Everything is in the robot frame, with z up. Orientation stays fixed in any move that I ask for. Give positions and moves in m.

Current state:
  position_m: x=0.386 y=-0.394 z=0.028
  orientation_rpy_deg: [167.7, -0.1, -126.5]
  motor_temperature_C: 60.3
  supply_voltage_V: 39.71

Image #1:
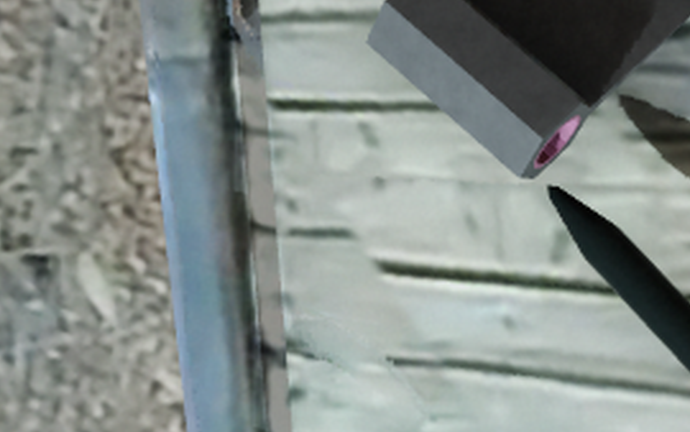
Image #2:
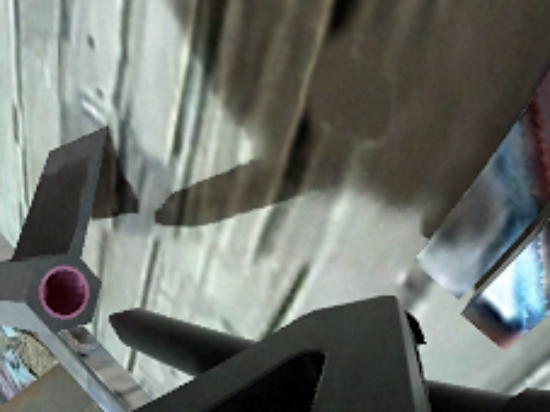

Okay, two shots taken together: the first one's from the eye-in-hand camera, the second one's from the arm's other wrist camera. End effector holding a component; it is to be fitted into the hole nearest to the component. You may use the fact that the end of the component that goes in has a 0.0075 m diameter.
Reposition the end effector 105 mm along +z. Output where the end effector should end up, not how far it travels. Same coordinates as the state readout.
x=0.386 y=-0.394 z=0.133
